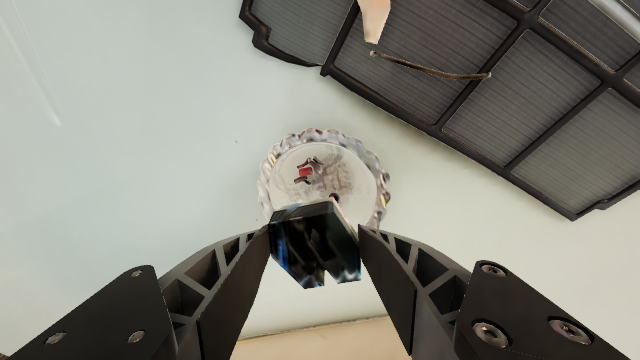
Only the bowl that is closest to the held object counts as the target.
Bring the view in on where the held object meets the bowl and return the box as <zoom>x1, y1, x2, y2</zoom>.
<zoom>210, 70, 470, 330</zoom>
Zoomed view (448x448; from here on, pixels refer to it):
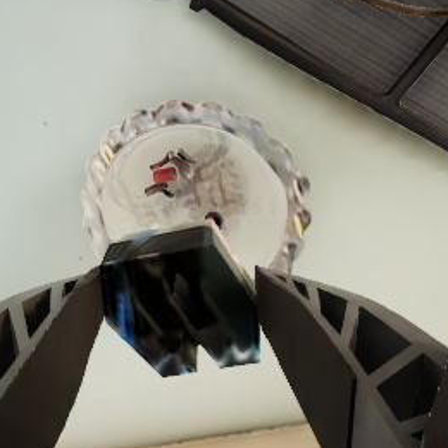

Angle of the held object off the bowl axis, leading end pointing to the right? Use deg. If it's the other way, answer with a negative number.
-9.8

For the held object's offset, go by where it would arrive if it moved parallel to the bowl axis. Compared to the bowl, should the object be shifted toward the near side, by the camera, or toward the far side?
Toward the near side, 12.8 mm.

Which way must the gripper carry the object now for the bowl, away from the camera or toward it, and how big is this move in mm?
Toward the camera, 12.8 mm.

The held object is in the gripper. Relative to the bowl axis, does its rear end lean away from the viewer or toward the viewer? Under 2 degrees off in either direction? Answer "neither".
Toward

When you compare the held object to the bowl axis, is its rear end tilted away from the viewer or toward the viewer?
Toward

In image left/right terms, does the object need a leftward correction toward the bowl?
Yes
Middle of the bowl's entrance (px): (190, 222)
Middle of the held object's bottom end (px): (184, 285)
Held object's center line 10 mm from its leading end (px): (185, 304)
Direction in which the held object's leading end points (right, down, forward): [-0.03, -0.38, 0.92]
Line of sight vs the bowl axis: 32.5 degrees
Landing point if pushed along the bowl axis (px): (193, 252)
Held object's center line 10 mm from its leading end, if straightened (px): (179, 306)
